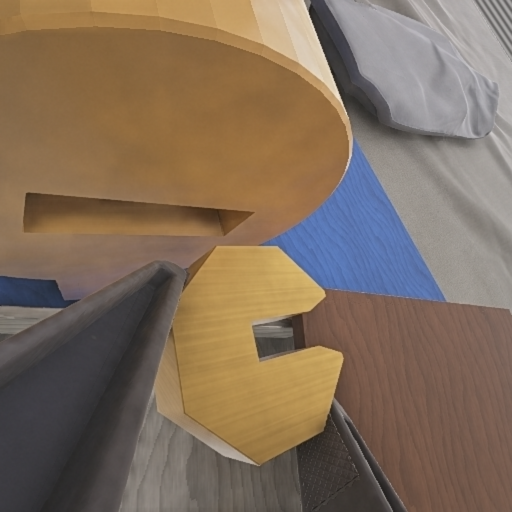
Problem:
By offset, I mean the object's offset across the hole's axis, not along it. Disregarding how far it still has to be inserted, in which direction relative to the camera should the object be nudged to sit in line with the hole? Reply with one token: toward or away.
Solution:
toward

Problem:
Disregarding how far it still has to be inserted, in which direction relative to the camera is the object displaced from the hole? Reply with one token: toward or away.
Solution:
away

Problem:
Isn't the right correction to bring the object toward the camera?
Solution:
Yes

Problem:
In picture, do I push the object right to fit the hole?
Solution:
No
